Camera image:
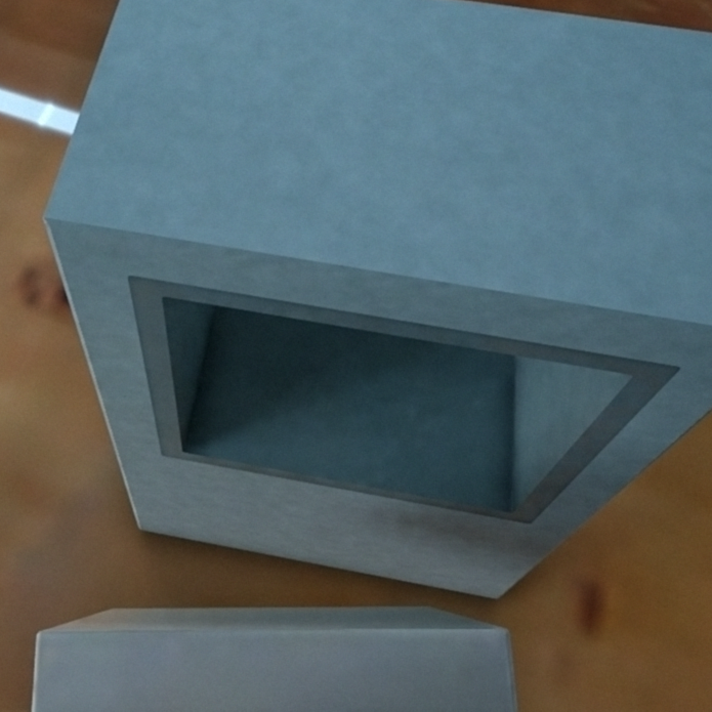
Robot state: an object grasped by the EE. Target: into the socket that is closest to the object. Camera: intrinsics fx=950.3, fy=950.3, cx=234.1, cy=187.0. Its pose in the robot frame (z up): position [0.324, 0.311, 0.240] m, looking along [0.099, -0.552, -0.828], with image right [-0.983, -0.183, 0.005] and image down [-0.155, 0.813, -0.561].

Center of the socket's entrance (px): [364, 421]
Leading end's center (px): [270, 616]
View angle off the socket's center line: 69°
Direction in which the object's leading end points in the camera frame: [-0.01, -0.93, 0.37]
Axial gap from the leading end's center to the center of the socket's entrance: 0.0278 m
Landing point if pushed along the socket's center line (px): [297, 442]
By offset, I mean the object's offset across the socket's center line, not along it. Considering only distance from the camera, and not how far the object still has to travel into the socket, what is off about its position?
It is too far from the camera
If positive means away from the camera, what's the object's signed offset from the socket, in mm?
+14.3 mm
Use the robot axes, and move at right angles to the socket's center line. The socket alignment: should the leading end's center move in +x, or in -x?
-x
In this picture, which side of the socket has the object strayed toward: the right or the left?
It has strayed toward the left.
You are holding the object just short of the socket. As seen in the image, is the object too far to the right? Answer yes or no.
No
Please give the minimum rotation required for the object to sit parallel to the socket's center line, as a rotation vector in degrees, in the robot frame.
[13, 0, -11]
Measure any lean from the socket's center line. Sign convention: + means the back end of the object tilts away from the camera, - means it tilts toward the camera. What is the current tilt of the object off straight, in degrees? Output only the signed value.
+13
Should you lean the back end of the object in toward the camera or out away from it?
toward
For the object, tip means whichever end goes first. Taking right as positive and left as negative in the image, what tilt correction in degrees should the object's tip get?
10°
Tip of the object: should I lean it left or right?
Right.
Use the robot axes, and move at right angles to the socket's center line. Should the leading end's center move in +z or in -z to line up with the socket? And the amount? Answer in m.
+z, 0.0147 m
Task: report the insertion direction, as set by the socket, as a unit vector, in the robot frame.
[0.00, -1.00, 0.00]
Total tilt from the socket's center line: 17°
